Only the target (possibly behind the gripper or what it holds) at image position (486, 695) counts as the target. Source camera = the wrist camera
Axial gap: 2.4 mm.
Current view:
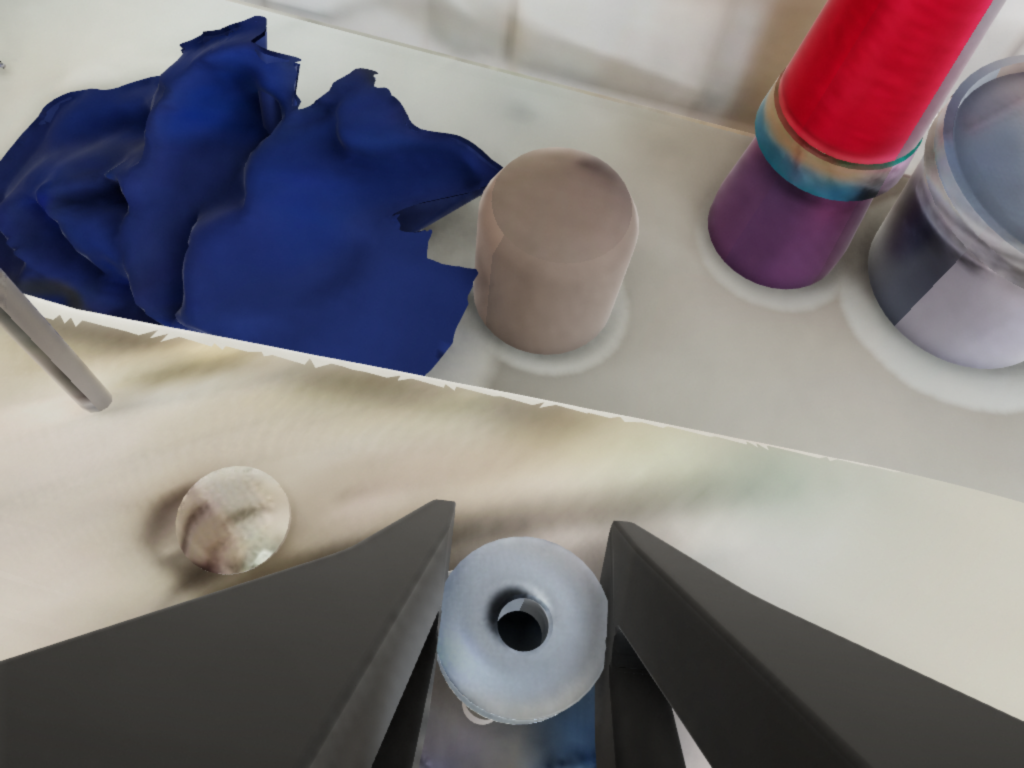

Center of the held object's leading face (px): (517, 635)
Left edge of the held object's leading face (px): (434, 634)
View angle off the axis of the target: 5°
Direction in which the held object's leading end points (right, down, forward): [-0.07, 0.42, 0.90]
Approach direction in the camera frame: [-0.07, 0.41, 0.91]
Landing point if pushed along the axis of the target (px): (516, 638)
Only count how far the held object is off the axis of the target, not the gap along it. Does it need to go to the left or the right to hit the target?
left
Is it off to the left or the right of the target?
right
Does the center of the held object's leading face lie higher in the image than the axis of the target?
Yes
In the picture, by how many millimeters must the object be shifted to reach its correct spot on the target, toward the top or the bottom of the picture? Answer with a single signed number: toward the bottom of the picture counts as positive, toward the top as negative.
+7.0 mm
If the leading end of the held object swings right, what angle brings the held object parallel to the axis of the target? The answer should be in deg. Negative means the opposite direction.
0
